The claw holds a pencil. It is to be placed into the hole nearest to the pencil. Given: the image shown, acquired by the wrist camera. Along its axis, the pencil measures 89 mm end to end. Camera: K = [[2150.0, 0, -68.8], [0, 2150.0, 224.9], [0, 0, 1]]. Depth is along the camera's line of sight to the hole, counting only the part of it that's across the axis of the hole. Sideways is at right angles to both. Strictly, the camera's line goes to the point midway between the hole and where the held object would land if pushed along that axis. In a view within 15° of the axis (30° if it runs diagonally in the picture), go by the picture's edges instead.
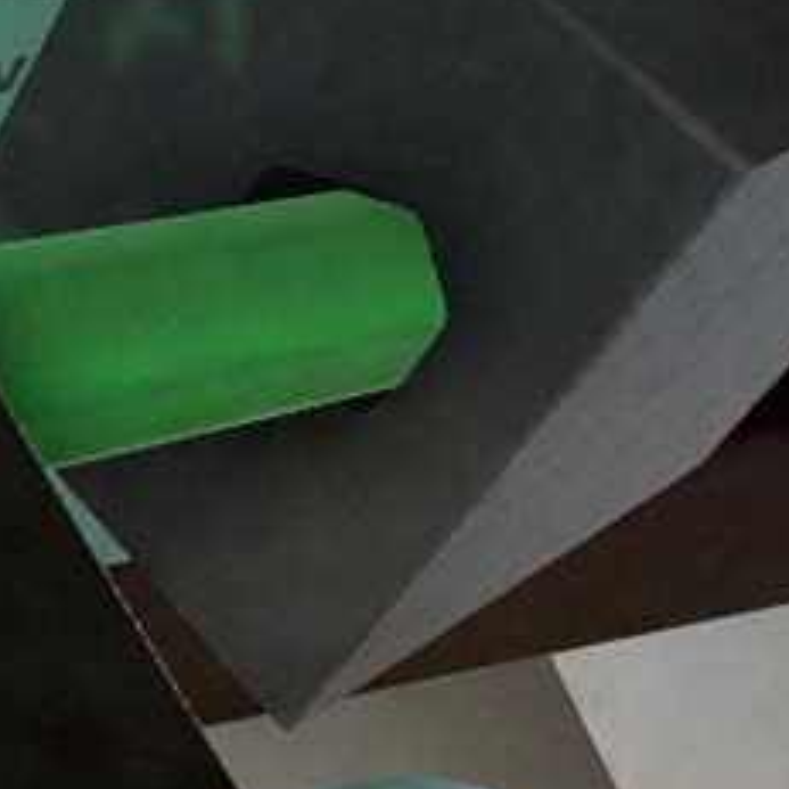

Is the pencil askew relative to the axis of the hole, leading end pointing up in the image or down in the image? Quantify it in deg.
9° down

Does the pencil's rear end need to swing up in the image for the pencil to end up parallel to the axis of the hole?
No

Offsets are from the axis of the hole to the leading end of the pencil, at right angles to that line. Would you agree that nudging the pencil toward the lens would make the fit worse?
Yes

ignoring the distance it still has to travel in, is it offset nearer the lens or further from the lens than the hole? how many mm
nearer the lens, 7.2 mm

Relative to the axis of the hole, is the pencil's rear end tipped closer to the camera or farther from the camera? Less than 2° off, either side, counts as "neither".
Farther

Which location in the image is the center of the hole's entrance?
(318, 288)

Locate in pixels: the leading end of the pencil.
(371, 287)

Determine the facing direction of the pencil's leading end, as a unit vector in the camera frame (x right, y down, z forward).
[0.80, -0.12, 0.59]

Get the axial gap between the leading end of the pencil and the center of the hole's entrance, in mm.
5.5

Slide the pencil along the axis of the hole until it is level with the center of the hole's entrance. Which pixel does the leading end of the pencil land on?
(440, 256)
